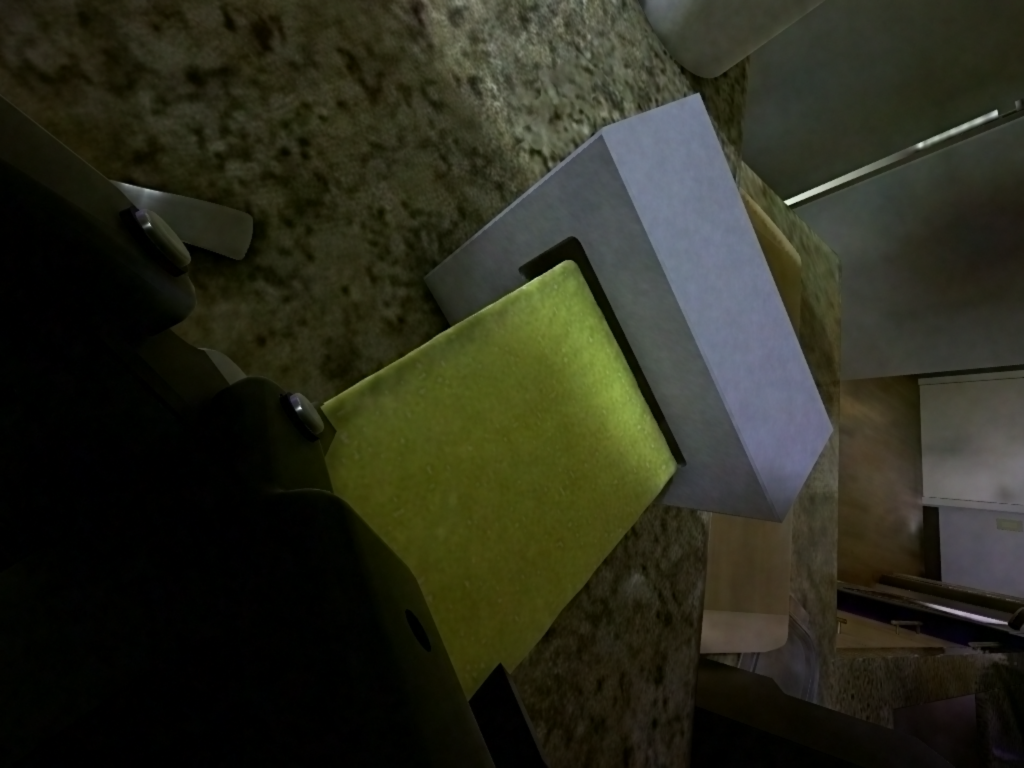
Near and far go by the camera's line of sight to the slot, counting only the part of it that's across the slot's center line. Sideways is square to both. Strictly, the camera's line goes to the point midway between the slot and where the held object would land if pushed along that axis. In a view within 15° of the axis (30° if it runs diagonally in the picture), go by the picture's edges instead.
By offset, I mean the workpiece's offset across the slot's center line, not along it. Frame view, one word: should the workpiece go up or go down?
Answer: up
